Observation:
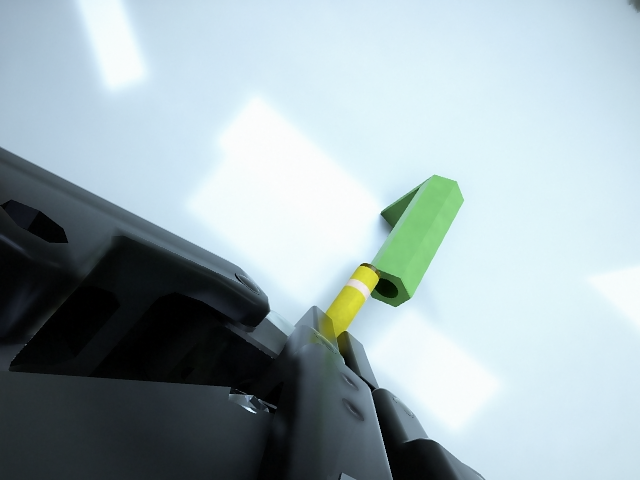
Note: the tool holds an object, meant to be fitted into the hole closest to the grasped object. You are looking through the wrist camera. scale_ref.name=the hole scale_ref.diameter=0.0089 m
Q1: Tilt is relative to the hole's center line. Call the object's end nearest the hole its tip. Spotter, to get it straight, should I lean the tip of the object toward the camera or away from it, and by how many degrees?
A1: Away from the camera, 5°
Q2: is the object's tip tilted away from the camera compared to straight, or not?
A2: no
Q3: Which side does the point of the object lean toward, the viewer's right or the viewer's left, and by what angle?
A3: The viewer's right, 2°
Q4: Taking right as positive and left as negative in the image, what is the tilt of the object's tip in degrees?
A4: 2°
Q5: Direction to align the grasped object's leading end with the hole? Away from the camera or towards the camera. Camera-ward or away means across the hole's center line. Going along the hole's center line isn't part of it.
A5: Away
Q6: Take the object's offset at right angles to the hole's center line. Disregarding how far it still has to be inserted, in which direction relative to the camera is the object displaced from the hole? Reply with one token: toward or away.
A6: toward
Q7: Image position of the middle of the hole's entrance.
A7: (385, 288)
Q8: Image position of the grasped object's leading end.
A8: (370, 270)
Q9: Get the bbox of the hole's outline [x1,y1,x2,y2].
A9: [373, 278, 398, 298]
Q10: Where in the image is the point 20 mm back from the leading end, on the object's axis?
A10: (338, 317)
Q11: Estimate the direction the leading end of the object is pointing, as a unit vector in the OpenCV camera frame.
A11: [0.53, -0.66, 0.53]
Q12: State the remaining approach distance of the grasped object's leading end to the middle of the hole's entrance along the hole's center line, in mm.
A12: 2.4 mm
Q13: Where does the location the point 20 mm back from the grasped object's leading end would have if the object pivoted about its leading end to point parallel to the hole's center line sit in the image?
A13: (341, 316)
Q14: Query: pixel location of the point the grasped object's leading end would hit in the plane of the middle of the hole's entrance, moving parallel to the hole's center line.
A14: (373, 265)
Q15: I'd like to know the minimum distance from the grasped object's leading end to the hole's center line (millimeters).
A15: 9.8 mm
